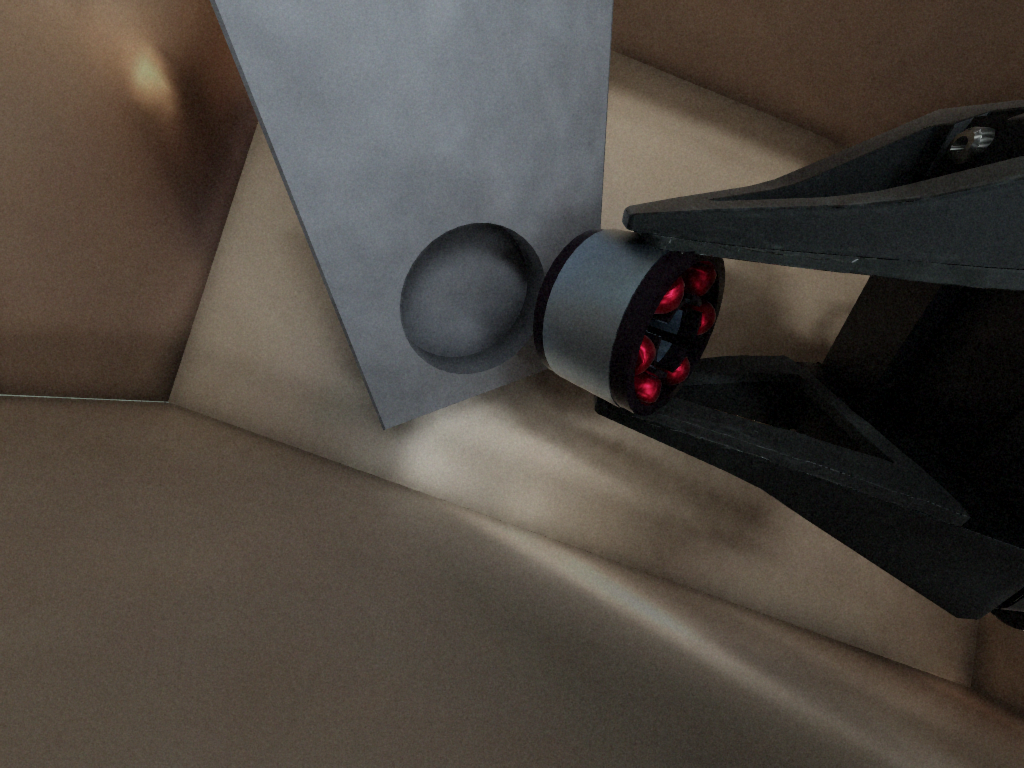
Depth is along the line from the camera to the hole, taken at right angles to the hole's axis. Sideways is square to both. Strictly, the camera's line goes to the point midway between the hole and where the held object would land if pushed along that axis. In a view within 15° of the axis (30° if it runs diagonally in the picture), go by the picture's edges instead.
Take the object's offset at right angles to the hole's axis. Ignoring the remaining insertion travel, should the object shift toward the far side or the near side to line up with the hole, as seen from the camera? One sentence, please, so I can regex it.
It should shift toward the near side.

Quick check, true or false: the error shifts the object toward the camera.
False

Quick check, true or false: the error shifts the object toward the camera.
False

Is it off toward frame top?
Yes

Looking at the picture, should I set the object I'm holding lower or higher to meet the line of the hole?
lower

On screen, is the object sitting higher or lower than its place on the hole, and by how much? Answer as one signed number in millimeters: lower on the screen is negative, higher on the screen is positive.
+15.2 mm

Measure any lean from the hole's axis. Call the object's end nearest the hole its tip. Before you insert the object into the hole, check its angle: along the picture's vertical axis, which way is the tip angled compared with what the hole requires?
Down

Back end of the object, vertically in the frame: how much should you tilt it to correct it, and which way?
10.6°, down

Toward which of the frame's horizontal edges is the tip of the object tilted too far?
Toward the bottom edge

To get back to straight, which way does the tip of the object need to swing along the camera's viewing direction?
Away from the camera

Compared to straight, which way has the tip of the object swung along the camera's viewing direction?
Toward the camera

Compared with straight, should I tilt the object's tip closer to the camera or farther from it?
Farther from the camera.
